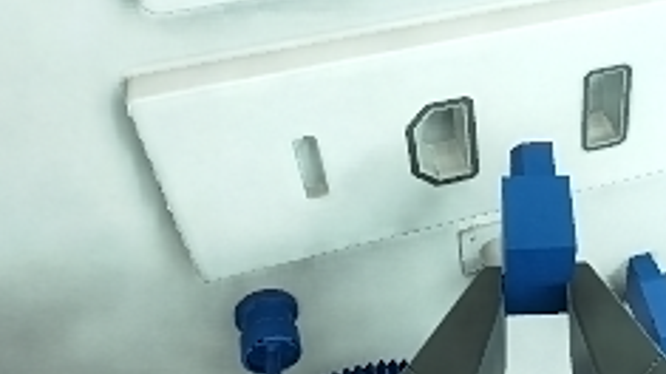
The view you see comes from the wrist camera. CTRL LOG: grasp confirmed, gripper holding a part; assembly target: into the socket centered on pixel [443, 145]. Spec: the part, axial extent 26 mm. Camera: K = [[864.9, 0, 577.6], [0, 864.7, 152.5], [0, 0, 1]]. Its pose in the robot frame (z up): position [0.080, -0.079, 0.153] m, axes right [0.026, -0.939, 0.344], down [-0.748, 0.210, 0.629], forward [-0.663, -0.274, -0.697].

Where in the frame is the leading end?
(529,170)
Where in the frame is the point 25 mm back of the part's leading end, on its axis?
(538,277)
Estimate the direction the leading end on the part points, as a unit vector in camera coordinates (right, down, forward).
[-0.10, -0.74, 0.66]
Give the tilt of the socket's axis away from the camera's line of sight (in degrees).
41.6°
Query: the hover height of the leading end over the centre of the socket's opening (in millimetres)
19.0 mm
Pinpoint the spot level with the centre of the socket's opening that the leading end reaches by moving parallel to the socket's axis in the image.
(502,112)
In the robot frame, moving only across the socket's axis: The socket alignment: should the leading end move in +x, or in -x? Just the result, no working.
-x
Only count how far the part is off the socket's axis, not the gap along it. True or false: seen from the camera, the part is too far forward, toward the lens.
True
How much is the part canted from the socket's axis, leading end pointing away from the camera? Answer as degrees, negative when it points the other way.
-2.9
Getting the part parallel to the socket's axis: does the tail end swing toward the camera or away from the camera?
Toward
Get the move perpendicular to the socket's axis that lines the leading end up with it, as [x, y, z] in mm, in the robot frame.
[-5.4, 13.2, 0.0]
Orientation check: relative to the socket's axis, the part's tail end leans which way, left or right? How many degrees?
Left, 15.5°
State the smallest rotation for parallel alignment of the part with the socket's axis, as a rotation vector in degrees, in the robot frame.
[14, 7, 0]
